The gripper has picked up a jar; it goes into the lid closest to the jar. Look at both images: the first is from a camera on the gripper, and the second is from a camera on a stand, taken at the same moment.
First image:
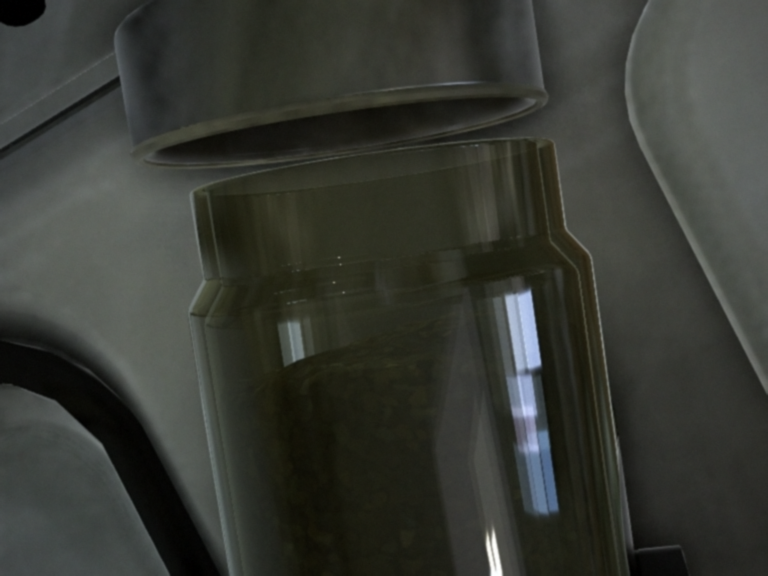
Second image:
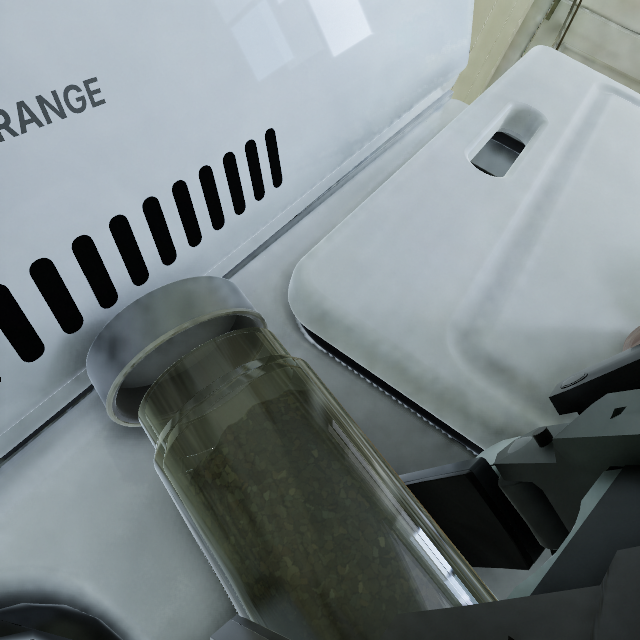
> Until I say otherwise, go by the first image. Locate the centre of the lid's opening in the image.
(339, 135)
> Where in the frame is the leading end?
(371, 167)
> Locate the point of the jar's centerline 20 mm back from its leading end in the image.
(397, 343)
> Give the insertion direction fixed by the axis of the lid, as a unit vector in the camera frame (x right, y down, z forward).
[-0.15, -0.99, -0.07]
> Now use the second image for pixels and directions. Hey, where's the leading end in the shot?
(211, 379)
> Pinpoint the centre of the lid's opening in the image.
(194, 371)
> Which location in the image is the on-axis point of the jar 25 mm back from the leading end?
(264, 456)
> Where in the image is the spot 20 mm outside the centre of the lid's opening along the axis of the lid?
(235, 432)
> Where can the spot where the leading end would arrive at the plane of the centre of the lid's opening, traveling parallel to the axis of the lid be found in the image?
(203, 367)
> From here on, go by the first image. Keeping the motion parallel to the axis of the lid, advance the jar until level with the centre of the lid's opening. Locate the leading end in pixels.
(365, 131)
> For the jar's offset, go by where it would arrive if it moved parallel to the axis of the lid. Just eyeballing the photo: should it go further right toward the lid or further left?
It should go further left.
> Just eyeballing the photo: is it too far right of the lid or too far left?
It's too far right.
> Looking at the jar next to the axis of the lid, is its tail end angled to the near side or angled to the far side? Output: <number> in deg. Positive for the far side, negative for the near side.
-0.9
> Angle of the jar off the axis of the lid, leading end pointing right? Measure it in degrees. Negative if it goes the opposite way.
+0.3
